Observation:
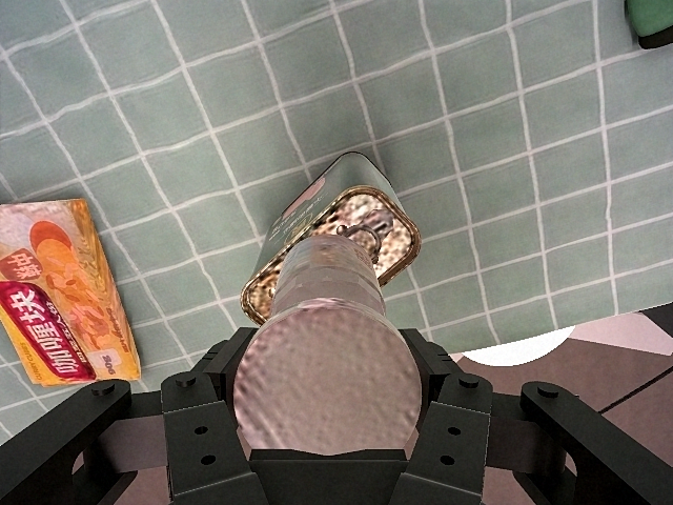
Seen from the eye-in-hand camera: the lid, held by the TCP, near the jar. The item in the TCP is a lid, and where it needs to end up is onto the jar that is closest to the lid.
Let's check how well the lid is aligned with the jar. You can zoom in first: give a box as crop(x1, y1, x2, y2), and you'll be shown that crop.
crop(110, 165, 450, 505)
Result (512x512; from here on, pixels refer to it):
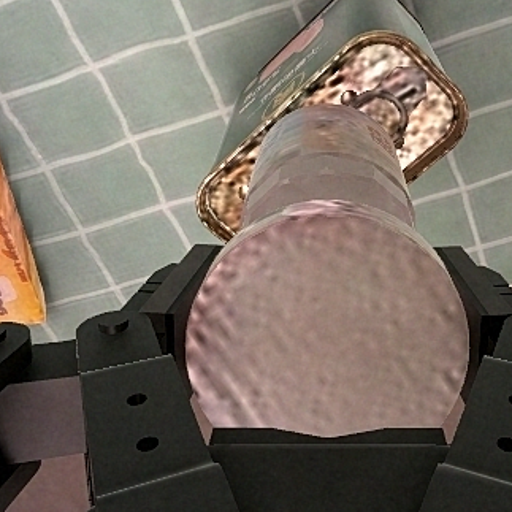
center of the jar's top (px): (328, 247)
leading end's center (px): (327, 326)
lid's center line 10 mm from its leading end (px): (327, 350)
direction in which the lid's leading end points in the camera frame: [-0.02, -0.16, 0.99]
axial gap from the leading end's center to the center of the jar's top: 41 mm
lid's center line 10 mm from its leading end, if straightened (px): (328, 363)
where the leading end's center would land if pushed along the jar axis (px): (327, 217)
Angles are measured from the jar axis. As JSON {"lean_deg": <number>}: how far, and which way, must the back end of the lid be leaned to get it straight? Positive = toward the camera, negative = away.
{"lean_deg": -16}
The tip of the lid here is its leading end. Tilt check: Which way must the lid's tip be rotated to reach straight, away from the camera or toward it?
The tip must be rotated 16° toward the camera.
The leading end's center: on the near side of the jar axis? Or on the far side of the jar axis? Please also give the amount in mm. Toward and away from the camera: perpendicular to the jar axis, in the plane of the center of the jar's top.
10 mm to the near side
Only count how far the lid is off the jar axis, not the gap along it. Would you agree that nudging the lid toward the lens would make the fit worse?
Yes
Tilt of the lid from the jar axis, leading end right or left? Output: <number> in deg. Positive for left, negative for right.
0
